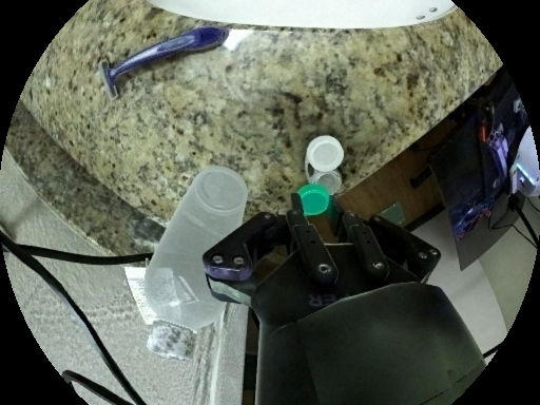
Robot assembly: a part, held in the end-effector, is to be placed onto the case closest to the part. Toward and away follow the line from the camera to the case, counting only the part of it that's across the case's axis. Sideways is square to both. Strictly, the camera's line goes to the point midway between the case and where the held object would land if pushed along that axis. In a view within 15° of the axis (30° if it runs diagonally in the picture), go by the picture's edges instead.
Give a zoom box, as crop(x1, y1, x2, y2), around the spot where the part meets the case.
crop(250, 150, 360, 260)
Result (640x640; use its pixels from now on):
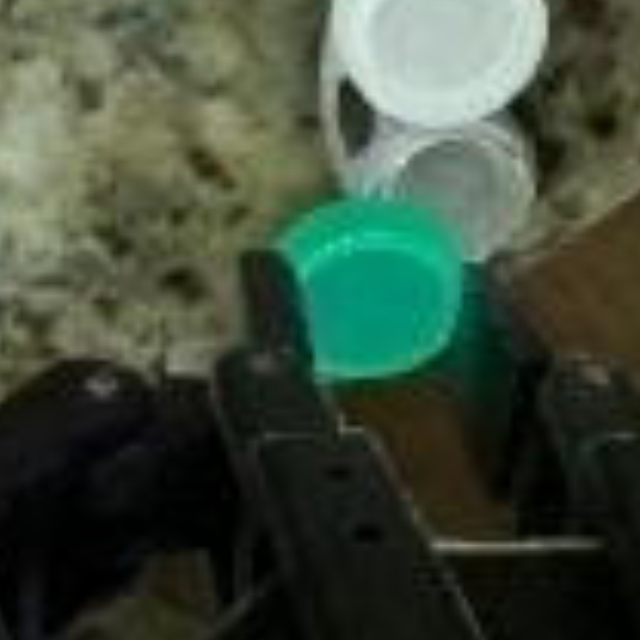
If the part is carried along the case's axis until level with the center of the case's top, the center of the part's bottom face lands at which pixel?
(354, 240)
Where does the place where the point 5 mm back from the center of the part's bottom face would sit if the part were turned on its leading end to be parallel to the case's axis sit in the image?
(368, 295)
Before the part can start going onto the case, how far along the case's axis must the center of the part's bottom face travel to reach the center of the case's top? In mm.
9.2 mm
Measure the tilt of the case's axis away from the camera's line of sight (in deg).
38
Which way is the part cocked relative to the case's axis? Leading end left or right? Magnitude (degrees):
1° right
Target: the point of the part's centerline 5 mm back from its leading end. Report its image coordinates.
(367, 296)
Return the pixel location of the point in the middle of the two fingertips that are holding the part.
(361, 309)
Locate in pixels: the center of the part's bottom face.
(363, 275)
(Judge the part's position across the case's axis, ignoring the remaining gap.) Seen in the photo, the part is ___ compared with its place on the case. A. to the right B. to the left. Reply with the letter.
B
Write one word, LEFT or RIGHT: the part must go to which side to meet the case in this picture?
RIGHT
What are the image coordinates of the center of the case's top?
(452, 204)
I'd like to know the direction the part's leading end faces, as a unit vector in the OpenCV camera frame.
[0.04, -0.66, 0.75]
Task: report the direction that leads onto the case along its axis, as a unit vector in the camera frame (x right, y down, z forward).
[0.02, -0.65, 0.76]
